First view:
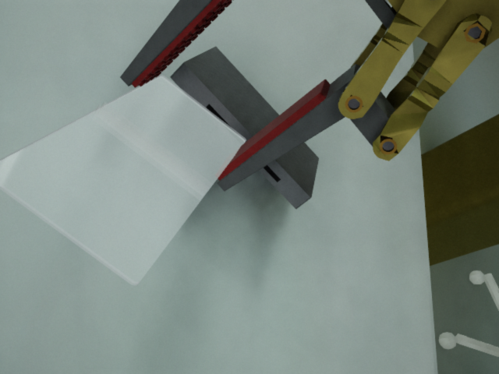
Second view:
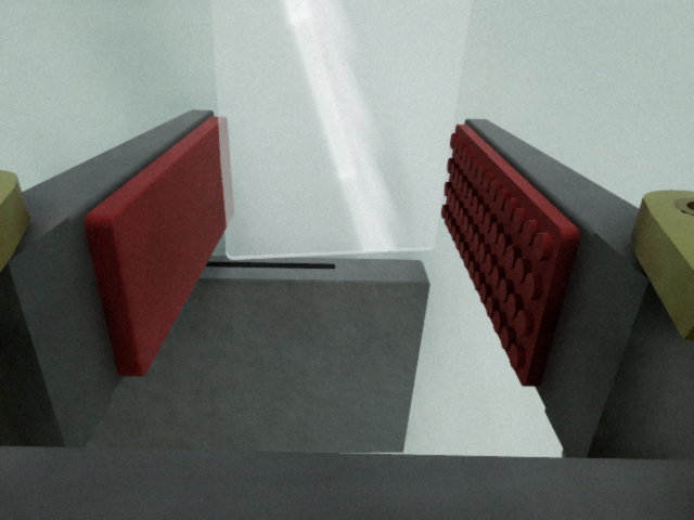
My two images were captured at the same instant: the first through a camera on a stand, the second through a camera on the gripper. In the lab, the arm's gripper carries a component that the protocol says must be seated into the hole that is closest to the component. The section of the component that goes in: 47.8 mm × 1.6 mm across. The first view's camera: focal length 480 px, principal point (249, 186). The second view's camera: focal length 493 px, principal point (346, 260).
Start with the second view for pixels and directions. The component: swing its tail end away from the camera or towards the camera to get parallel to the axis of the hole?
towards
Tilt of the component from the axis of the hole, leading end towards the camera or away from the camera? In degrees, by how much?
3° towards
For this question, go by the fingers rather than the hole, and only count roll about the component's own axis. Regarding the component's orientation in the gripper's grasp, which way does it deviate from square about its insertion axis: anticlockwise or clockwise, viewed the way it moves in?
Anticlockwise
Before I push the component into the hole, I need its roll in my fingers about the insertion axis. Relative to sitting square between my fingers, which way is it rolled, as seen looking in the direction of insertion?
Counterclockwise
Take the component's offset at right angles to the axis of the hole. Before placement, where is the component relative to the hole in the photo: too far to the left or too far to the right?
It's too far to the right.
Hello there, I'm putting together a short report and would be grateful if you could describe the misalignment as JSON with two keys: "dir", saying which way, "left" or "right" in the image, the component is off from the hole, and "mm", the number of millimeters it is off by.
{"dir": "right", "mm": 24.3}
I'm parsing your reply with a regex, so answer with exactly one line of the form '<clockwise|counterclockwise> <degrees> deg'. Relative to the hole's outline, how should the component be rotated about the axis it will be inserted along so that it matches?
clockwise 10 deg
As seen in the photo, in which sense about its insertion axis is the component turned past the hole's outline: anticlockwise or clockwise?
anticlockwise
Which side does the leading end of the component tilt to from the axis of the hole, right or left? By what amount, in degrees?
1° left
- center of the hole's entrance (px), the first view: (243, 143)
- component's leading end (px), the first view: (204, 108)
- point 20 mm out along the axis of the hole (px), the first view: (234, 158)
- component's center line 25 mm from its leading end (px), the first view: (184, 125)
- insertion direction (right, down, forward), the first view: [0.19, -0.39, 0.90]
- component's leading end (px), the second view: (335, 253)
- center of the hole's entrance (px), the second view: (226, 264)
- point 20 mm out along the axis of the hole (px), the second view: (219, 180)
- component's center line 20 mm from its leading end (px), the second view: (340, 166)
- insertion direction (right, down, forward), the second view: [-0.05, 0.86, 0.50]
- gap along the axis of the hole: 2.9 mm
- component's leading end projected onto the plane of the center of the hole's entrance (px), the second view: (334, 264)
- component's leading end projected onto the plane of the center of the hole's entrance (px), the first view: (205, 106)
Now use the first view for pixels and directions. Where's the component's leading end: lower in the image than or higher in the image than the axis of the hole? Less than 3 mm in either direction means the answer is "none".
higher
